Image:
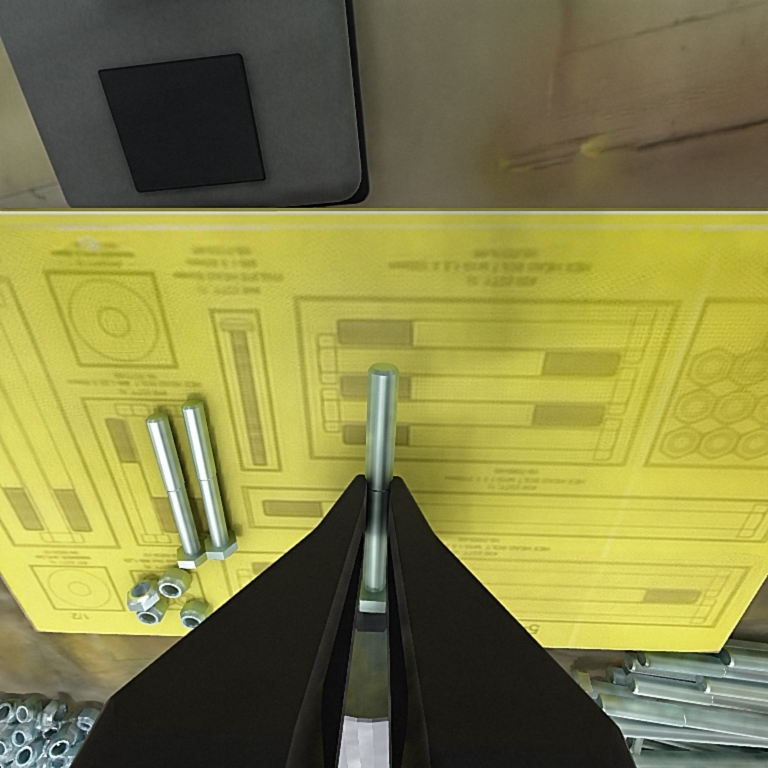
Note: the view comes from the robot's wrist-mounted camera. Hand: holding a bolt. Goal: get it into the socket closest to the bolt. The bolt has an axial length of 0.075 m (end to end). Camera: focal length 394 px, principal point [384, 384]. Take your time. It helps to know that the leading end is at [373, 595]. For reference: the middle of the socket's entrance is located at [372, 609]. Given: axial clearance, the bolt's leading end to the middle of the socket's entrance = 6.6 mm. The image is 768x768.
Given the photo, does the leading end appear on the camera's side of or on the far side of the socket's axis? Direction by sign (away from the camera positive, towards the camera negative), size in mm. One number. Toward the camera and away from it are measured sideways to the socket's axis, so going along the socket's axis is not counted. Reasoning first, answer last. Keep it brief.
Leading end at [373, 595], socket at [372, 609]
Gap along the axis ≈ 6.6 mm
Pushed straight in, it lands at [374, 608]
Its miss has a component of 0.7 px away from the camera
Scale that way ≈ 3.0 px/mm
Offset = 0.7 / 3.0 = 0.2 mm
Answer: +0.2
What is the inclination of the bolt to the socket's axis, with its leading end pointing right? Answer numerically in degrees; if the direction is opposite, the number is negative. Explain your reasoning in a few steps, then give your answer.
Leading end at [373, 595]
50 mm back along its center line: [379, 457]
If it were straight, that would be at [368, 466]
The difference has a component of 11.7 px right
At about 3.85 px/mm, that's 11.7 / 3.85 = 3.0 mm
Its back end leans asin(3.0 / 50) = 3° that way, so its leading end points left
Answer: -3
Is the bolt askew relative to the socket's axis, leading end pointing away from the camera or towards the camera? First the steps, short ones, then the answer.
Leading end at [373, 595]
50 mm back along its center line: [379, 457]
If it were straight, that would be at [368, 466]
The difference has a component of 9.4 px away from the camera
At about 2.39 px/mm, that's 9.4 / 2.39 = 3.9 mm
Its back end leans asin(3.9 / 50) = 4° that way, so its leading end points towards the camera
Answer: Towards
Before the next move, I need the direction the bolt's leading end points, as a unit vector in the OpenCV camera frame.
[-0.04, 0.93, 0.37]
